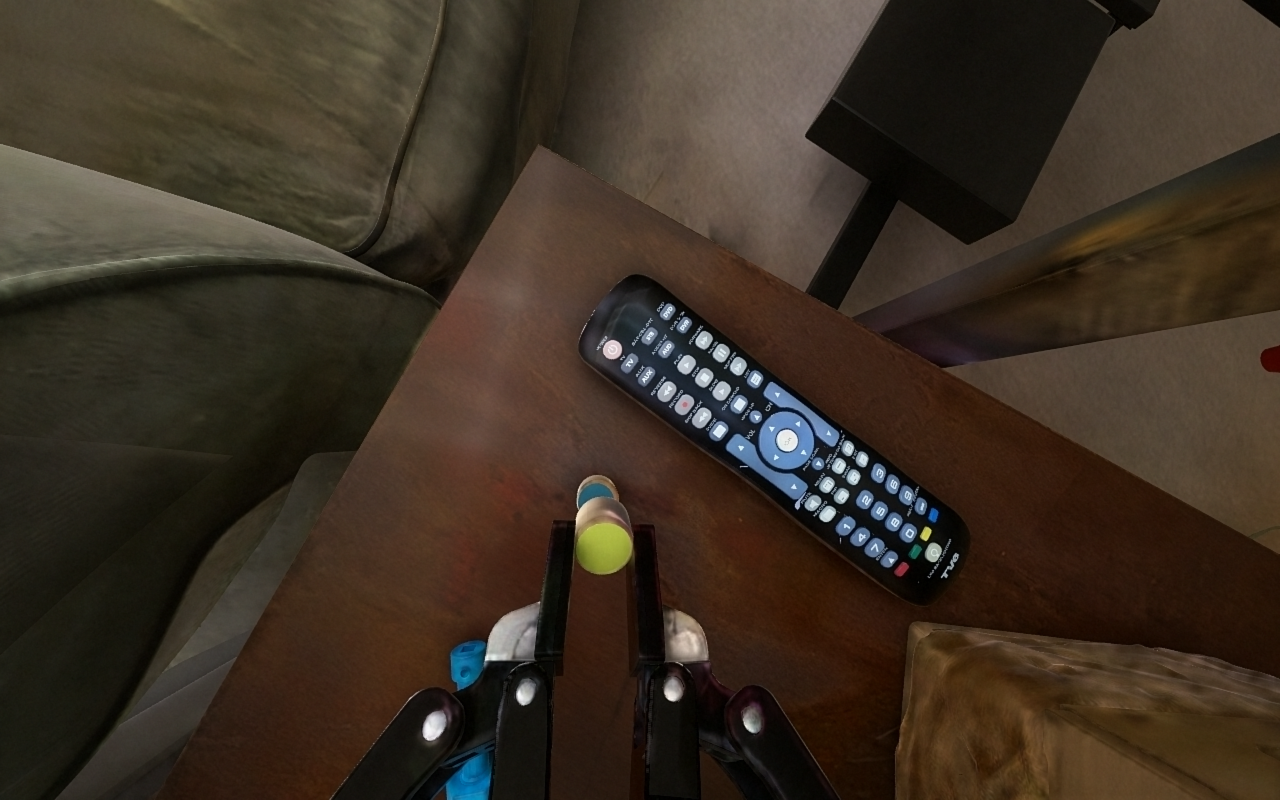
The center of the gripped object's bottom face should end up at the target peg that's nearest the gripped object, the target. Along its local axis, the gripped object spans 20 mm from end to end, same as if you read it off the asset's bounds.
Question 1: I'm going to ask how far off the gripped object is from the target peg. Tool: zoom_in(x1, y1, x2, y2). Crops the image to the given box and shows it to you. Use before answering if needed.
zoom_in(540, 450, 670, 580)
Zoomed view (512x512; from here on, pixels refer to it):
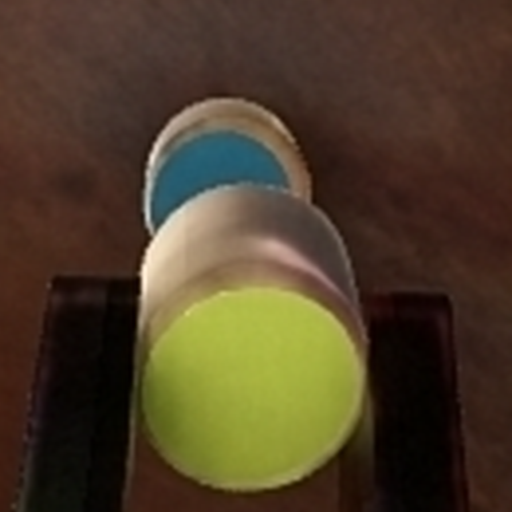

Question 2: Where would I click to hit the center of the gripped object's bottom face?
(246, 281)

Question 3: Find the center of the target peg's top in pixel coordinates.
(228, 199)

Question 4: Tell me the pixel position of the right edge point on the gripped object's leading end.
(350, 278)

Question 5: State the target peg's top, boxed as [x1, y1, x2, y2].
[145, 116, 311, 284]

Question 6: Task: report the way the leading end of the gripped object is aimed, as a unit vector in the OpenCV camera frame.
[-0.12, -0.11, 0.99]

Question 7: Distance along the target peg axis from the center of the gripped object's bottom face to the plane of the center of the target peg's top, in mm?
Unclear when looking along the axis: probably 23 to 42 mm. A look from the side would help.

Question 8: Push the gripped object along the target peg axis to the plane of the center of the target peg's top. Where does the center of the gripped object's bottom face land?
(234, 215)

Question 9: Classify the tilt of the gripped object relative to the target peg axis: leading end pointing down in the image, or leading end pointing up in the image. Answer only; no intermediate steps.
up

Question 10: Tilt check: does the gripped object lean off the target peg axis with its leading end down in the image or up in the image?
up

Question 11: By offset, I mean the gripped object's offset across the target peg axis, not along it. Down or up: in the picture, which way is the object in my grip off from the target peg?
down

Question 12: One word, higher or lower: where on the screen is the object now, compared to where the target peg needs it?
lower
